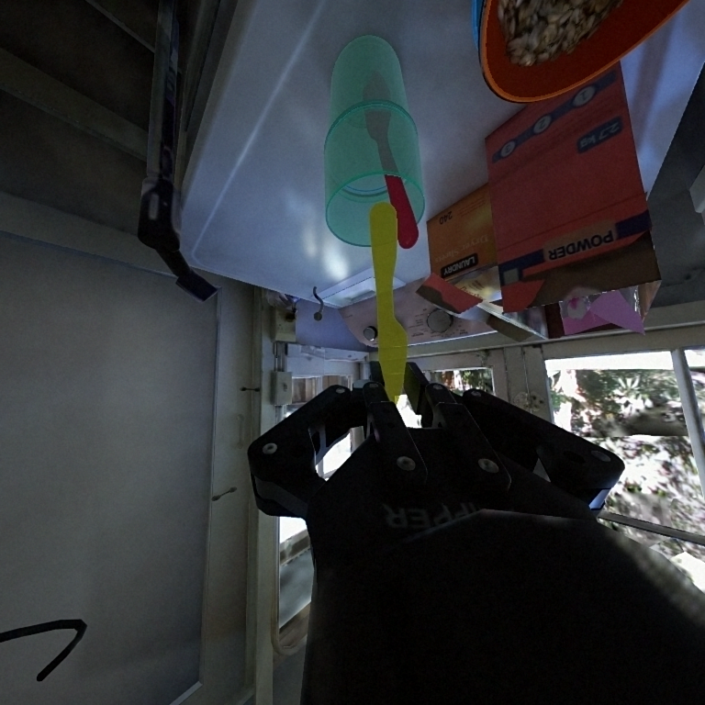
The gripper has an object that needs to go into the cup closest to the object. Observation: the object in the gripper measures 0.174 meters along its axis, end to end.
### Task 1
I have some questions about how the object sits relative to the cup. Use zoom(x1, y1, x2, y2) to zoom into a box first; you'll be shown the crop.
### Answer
zoom(240, 0, 530, 290)
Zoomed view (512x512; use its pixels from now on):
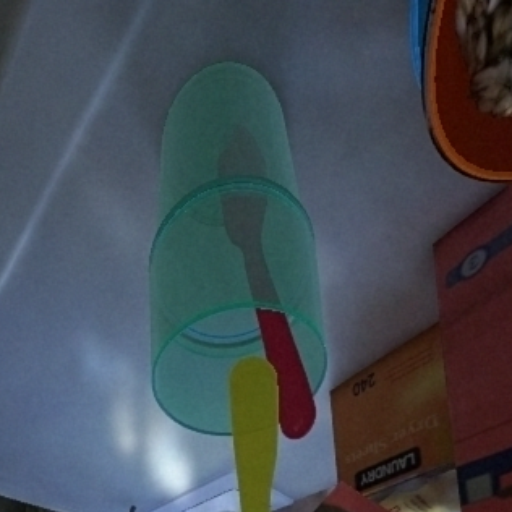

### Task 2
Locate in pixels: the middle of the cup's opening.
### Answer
(238, 384)

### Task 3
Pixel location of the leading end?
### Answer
(251, 357)

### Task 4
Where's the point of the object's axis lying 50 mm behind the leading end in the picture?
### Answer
(256, 465)

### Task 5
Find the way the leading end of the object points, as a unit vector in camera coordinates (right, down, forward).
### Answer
[-0.03, -1.00, 0.06]

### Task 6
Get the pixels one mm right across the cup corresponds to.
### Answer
2.1

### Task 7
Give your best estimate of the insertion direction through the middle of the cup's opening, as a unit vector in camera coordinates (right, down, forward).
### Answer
[-0.04, -0.99, 0.14]

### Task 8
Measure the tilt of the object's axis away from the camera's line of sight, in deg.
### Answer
54°

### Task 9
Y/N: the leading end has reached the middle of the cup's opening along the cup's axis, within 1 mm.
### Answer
yes

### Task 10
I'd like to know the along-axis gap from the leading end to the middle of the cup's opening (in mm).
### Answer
0.3 mm

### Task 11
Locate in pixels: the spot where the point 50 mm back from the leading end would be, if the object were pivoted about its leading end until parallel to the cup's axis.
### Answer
(258, 460)

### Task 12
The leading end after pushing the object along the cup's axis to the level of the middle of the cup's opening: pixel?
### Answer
(251, 356)

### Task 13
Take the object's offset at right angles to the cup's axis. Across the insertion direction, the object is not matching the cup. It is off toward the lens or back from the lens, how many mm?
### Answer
Toward the lens, 15.9 mm.

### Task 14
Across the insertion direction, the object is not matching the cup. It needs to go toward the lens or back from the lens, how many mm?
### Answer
Back from the lens, 15.9 mm.

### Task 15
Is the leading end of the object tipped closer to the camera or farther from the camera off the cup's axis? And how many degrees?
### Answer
closer, 5°

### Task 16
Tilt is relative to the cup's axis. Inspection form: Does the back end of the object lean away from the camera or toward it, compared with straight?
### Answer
The back end leans 5° away from the camera.

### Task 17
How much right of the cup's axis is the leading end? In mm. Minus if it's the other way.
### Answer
7.1
